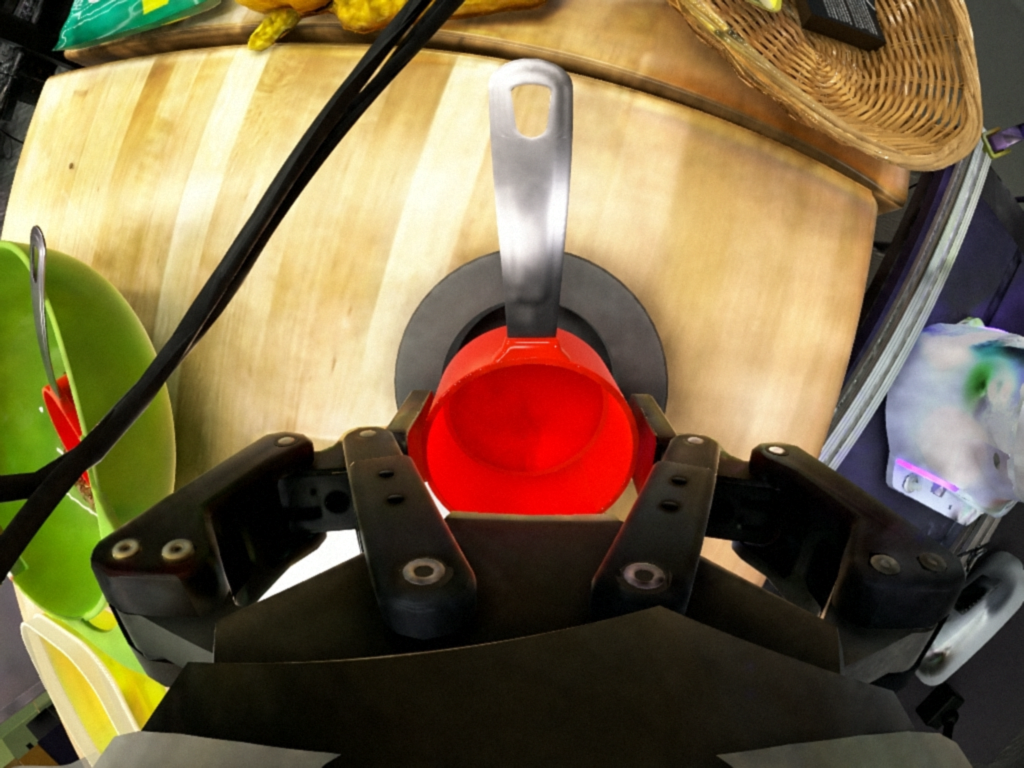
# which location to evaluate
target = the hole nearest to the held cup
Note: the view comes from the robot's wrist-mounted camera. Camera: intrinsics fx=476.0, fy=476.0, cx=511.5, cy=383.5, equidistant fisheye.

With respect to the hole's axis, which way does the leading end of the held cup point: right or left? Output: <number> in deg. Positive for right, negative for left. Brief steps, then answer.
Leading end at (526, 406)
30 mm back along its center line: (530, 456)
If it were straight, that would be at (517, 426)
The difference has a component of 12.4 px right
At about 3.59 px/mm, that's 12.4 / 3.59 = 3.5 mm
Its back end leans asin(3.5 / 30) = 7° that way, so its leading end points left
Final answer: -7
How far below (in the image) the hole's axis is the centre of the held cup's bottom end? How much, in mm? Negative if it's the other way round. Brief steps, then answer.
Leading end at (526, 406), hole at (528, 388)
Gap along the axis ≈ 11.2 mm
Pushed straight in, it lands at (528, 400)
Its miss has a component of 11.9 px toward the bottom of the picture
Scale that way ≈ 2.75 px/mm
Offset = 11.9 / 2.75 = 4.3 mm
Final answer: +4.3
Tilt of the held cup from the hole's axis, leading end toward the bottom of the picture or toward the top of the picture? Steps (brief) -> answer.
Leading end at (526, 406)
30 mm back along its center line: (530, 456)
If it were straight, that would be at (517, 426)
The difference has a component of 31.8 px toward the bottom of the picture
At about 3.48 px/mm, that's 31.8 / 3.48 = 9.1 mm
Its back end leans asin(9.1 / 30) = 18° that way, so its leading end points toward the top of the picture
Final answer: up
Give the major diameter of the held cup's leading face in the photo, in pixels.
175
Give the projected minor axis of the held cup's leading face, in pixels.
154
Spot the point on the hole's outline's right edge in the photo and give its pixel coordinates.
(618, 390)
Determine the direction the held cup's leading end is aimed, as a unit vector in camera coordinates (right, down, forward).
[-0.01, -0.43, 0.90]
